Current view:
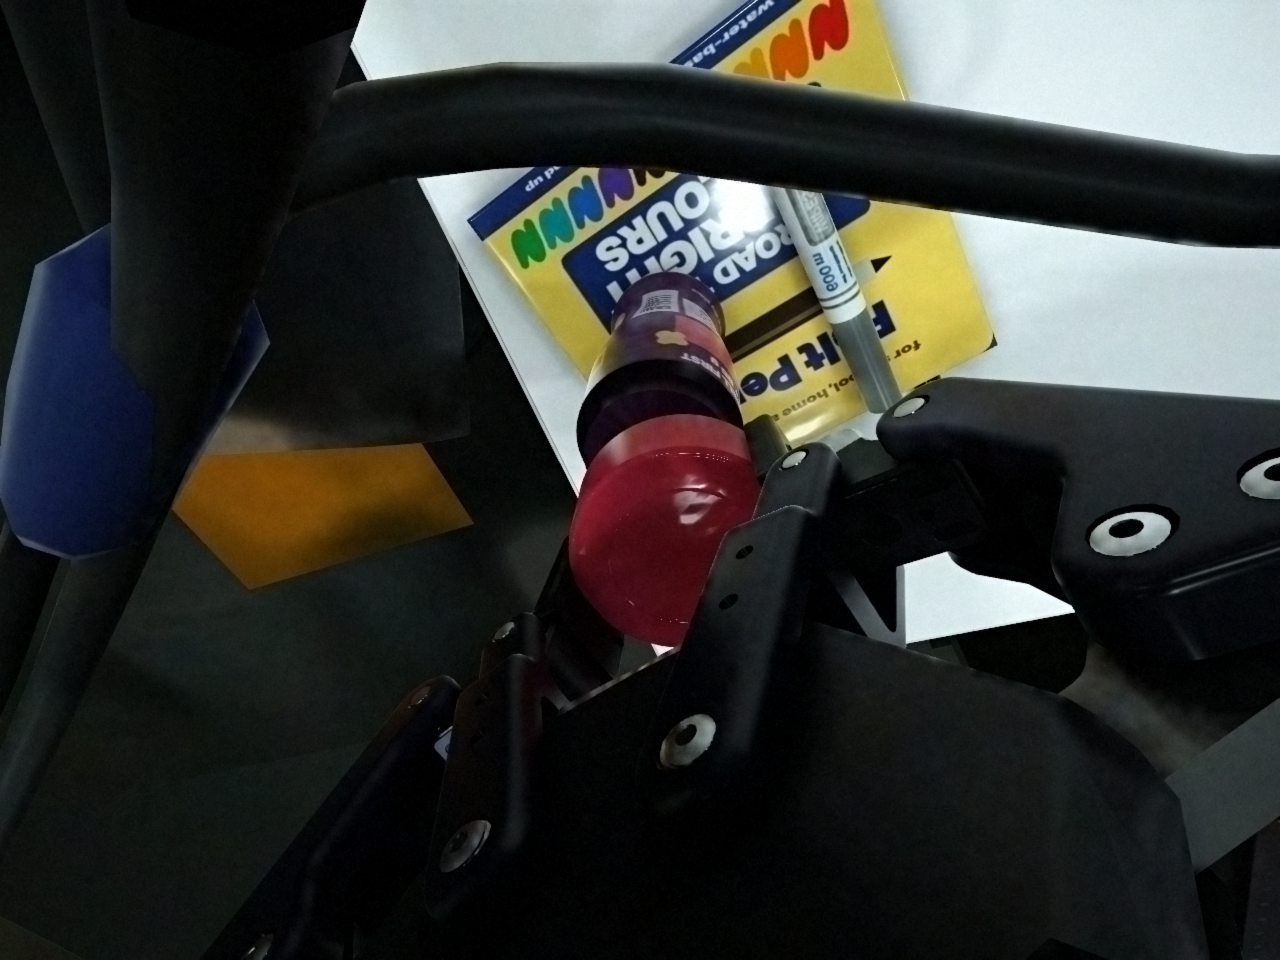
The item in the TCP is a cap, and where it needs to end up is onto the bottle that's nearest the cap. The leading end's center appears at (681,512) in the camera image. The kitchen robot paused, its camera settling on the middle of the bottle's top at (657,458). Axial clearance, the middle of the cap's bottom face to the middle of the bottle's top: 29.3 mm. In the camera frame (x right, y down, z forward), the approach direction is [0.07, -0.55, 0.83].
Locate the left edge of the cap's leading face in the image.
(578,509)

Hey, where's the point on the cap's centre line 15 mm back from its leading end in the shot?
(684,544)

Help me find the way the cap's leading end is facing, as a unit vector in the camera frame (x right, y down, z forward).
[0.02, -0.42, 0.91]

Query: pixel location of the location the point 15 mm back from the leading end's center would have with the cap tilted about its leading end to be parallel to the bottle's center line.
(681,553)

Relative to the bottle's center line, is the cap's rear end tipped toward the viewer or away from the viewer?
Toward

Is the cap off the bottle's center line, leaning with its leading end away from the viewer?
Yes

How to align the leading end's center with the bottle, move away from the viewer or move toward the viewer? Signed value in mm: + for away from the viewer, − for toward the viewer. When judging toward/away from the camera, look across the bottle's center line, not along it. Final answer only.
3.1

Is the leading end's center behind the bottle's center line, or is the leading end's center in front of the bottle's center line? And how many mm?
3.1 mm in front

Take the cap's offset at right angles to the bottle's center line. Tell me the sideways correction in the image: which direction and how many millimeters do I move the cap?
Left, 6.8 mm

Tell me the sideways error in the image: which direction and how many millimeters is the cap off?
Right, 6.8 mm
